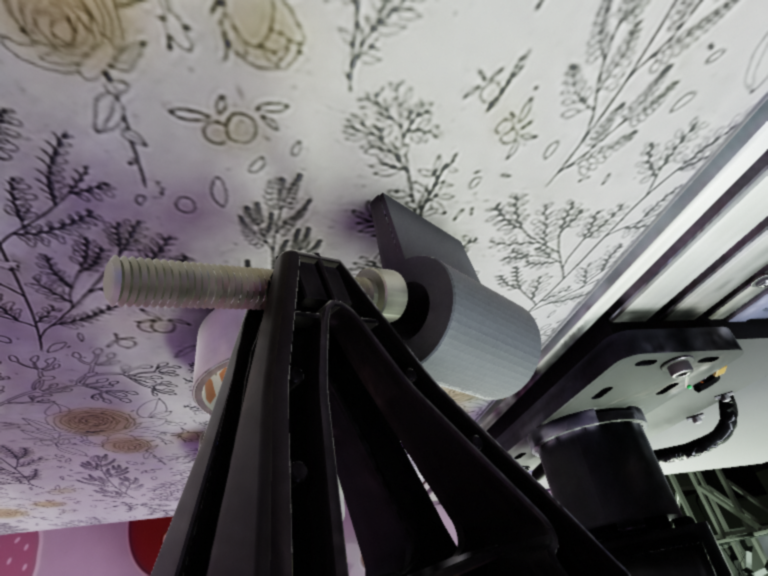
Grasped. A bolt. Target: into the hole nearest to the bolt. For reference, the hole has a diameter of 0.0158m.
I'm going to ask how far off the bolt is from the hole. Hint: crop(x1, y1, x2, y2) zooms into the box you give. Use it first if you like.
crop(210, 140, 510, 440)
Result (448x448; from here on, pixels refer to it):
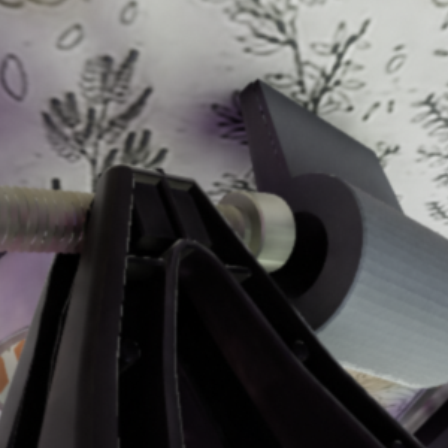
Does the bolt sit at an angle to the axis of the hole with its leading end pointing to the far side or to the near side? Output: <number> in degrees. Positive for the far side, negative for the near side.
+7
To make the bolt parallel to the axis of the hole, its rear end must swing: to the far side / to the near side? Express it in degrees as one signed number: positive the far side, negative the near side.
+7
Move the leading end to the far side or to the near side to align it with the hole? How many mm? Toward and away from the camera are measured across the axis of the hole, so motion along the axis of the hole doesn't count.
near side, 3 mm
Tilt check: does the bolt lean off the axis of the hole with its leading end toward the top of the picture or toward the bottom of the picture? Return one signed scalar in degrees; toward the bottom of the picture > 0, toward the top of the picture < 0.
-14
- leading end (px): (269, 233)
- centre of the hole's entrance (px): (292, 255)
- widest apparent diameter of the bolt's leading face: 78 px
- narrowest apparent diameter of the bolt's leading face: 56 px
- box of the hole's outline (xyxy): [259, 211, 327, 301]
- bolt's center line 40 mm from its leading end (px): (50, 220)
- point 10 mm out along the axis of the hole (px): (249, 237)
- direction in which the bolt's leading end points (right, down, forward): [0.71, 0.05, 0.70]
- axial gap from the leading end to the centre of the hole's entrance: 4 mm
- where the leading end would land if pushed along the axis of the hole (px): (287, 241)
